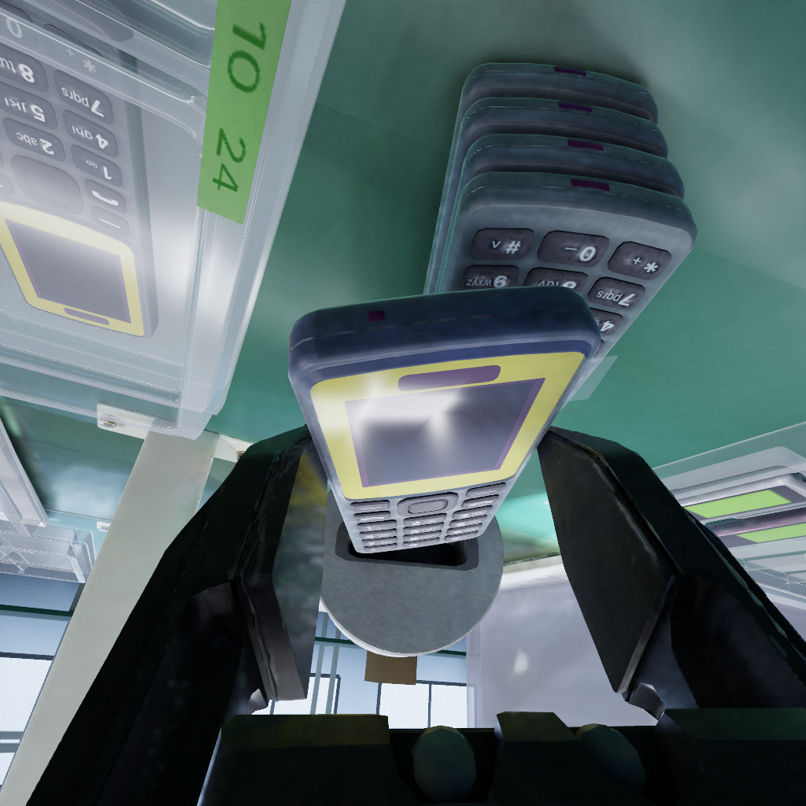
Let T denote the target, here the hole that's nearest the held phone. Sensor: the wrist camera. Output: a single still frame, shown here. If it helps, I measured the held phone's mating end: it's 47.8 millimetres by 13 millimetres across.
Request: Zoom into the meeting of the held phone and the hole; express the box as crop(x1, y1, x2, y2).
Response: crop(300, 180, 700, 580)
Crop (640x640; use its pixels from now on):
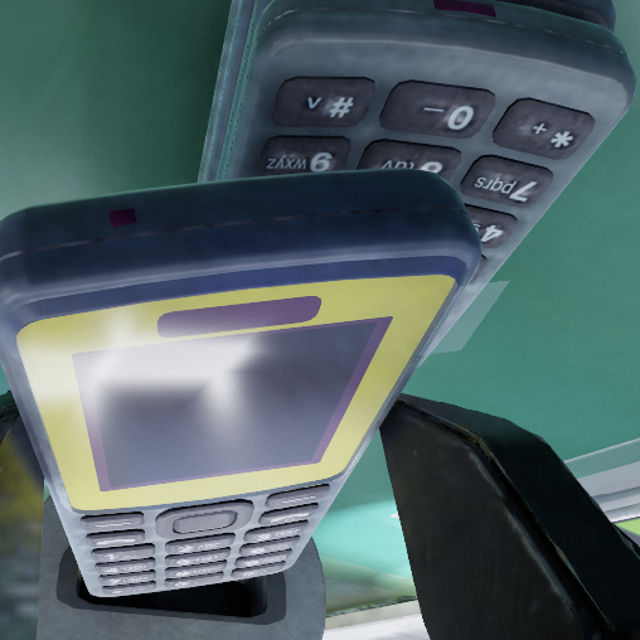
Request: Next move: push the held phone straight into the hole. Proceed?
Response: No. Tilt the held phone's back end 5 deg to the right, pivoting on its leading end. Turn it 12 deg clockwise, as seen from its back end. Shift the held phone 2 mm to the left. Then guide it straight in.
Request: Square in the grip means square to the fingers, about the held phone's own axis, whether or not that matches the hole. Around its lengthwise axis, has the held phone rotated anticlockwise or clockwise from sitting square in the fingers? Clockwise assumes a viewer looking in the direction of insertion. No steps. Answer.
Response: anticlockwise
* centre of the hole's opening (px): (173, 581)
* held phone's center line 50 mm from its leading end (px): (197, 494)
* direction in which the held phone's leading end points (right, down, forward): [-0.01, 0.51, 0.86]
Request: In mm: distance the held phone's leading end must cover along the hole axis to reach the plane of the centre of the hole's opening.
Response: Can't tell exactly from nearly end-on: roughly 13 to 33 mm. A side view would help.
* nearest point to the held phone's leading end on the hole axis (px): (180, 565)
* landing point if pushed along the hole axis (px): (180, 582)
